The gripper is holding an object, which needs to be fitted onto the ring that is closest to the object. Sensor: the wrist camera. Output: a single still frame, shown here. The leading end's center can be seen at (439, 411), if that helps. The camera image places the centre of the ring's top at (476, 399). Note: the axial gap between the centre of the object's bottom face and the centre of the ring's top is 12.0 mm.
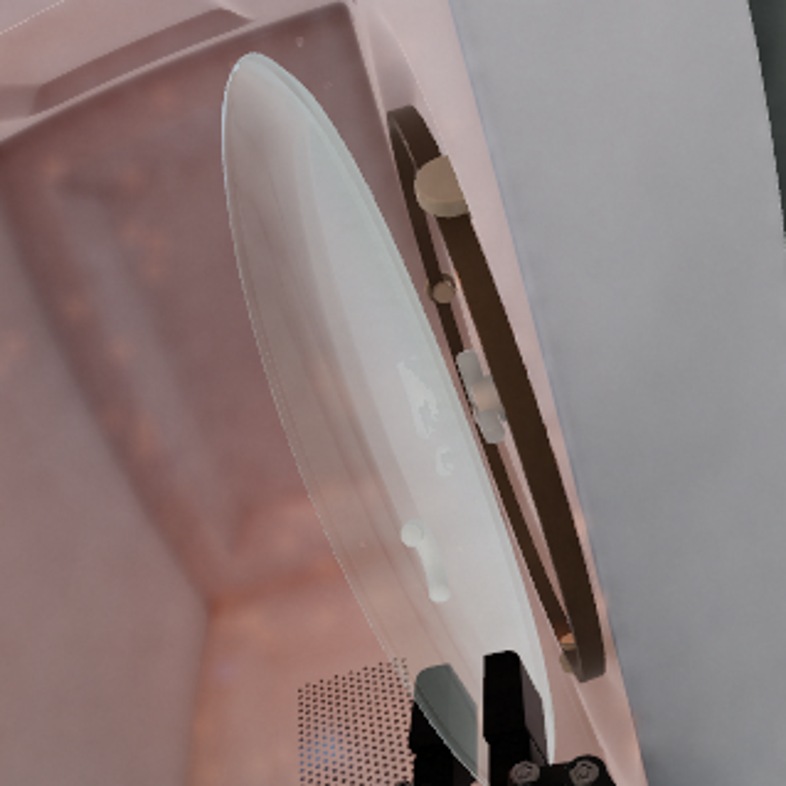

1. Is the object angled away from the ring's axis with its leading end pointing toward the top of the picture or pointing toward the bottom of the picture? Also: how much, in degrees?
Up, 2 degrees
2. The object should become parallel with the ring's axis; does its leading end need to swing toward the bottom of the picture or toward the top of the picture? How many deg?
Down, 2 degrees
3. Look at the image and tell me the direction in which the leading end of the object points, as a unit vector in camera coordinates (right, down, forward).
[0.93, -0.36, 0.01]
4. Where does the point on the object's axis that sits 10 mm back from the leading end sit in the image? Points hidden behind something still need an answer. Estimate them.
(410, 422)
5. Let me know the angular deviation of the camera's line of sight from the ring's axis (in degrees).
87 degrees
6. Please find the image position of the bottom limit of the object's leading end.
(556, 703)
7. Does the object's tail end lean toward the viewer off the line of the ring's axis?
No
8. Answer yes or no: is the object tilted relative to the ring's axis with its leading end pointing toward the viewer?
Yes
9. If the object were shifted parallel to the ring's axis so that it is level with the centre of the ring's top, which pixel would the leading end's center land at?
(475, 399)
